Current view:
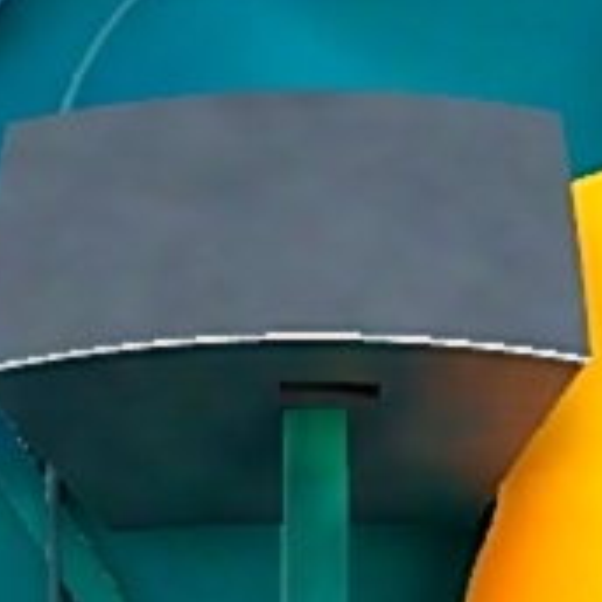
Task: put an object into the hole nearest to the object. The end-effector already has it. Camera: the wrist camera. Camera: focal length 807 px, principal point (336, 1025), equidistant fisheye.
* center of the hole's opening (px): (330, 394)
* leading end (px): (315, 409)
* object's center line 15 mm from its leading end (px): (315, 511)
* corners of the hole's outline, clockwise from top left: (274, 382), (386, 383), (381, 406), (277, 405)
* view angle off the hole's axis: 63°
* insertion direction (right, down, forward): [0.00, -0.95, -0.31]
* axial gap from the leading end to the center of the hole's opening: 1 mm
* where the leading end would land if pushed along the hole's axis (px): (315, 405)
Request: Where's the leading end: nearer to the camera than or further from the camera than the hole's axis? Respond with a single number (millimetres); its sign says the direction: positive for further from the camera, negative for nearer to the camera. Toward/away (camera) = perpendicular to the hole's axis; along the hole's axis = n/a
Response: 4
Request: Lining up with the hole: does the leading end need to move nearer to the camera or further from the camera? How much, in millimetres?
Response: 4 mm nearer
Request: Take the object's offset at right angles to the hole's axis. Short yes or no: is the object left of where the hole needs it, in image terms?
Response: Yes
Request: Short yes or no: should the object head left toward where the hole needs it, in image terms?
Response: No
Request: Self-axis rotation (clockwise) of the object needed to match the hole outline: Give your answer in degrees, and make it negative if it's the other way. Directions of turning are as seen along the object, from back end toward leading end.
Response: 1
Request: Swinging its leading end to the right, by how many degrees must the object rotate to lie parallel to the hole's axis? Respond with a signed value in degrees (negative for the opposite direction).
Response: 0
